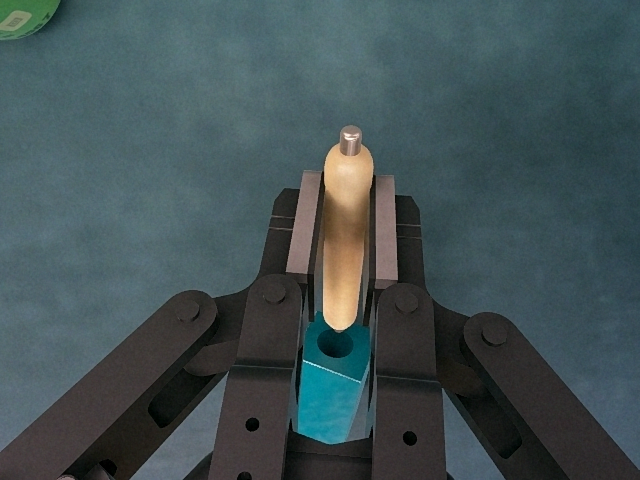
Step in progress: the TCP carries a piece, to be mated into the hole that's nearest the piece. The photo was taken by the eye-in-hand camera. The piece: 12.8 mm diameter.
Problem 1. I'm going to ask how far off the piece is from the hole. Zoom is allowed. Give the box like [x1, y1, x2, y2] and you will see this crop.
[270, 220, 430, 380]
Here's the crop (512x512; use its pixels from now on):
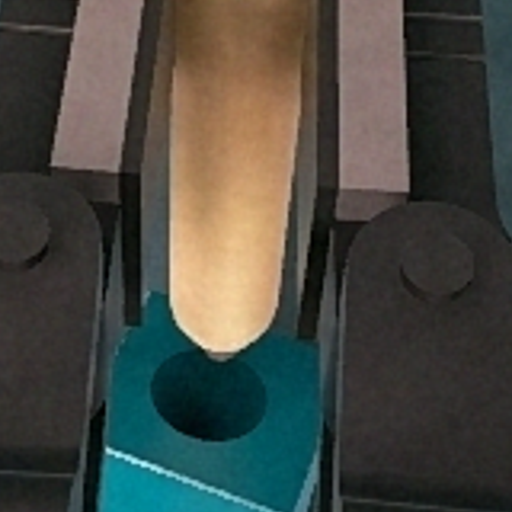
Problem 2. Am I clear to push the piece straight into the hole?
No. Tilt the piece's tail end 4 degrees right and 14 degrees farther from the camera, pivoting on its leading end. Move the piece 6 mm closer to the camera. Then slide it straight in.
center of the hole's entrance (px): (209,393)
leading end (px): (220,349)
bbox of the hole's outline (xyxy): [150, 349, 267, 441]
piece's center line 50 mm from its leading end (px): (235,103)
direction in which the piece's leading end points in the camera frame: [0.00, 0.63, 0.78]
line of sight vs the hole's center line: 41 degrees
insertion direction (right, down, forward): [-0.12, 0.78, 0.61]
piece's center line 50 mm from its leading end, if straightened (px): (289,26)
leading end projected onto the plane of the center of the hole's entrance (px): (218,359)
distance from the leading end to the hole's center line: 6 mm
